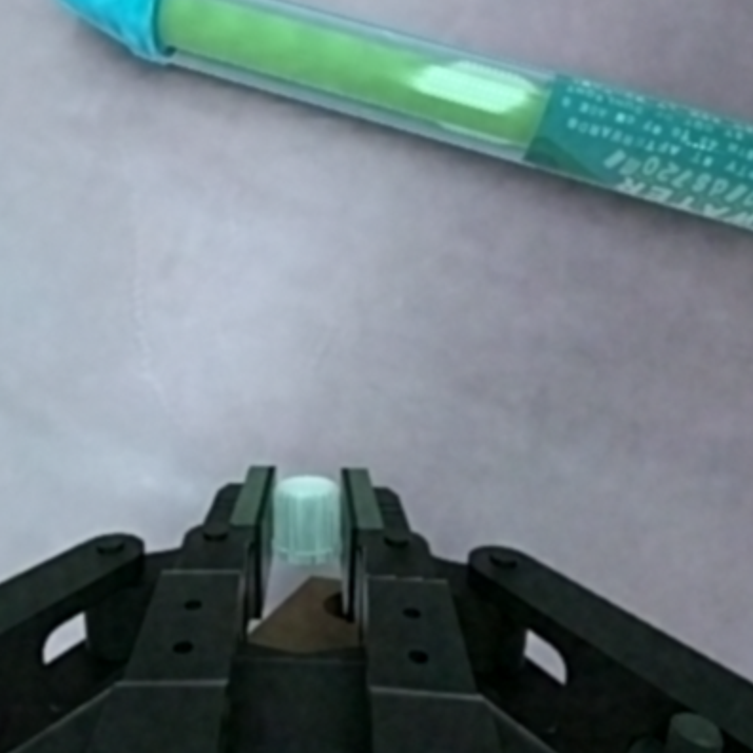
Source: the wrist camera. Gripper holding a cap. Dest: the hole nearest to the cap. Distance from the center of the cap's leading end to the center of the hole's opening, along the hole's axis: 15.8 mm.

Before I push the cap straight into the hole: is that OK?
Not yet. Tilt the cap's rear end 4.1° away from the camera, pivoting on its leading end. Shift the cap 12 mm right and 3 mm away from the camera. Then push it straight in.
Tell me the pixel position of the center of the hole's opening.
[358, 604]
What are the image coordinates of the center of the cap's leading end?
[307, 550]
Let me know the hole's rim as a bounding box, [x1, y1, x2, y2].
[322, 589, 394, 620]
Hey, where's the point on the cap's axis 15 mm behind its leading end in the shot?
[306, 492]
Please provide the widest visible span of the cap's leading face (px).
71 px
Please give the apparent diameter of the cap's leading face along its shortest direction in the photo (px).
29 px
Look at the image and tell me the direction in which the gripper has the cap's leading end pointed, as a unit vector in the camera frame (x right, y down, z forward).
[0.02, 0.98, 0.18]
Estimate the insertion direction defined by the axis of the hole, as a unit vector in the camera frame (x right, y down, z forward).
[0.05, 0.99, 0.11]
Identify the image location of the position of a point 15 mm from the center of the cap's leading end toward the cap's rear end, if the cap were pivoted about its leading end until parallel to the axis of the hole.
[304, 490]
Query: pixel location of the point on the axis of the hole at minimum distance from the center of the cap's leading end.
[356, 544]
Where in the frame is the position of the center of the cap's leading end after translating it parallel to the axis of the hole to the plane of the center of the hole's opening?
[310, 611]
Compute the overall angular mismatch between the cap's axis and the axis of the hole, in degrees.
4.4°
